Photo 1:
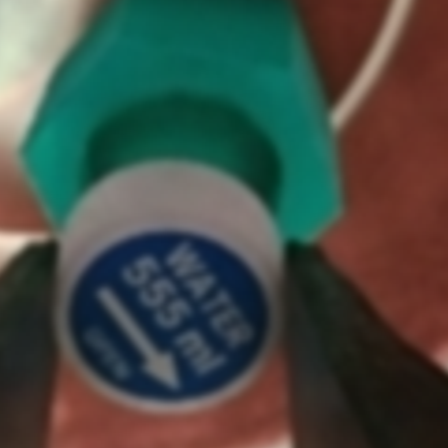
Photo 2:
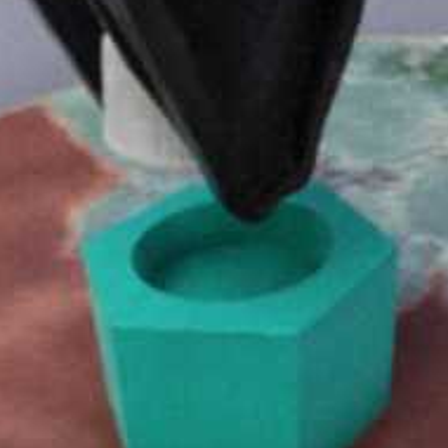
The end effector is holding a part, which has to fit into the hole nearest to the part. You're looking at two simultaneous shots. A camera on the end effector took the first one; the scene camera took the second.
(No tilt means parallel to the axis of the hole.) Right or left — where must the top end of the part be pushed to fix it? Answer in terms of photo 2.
It must be pushed to the left.
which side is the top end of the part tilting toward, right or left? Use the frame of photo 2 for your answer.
right
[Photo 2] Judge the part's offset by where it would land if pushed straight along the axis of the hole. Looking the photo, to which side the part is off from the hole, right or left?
Left
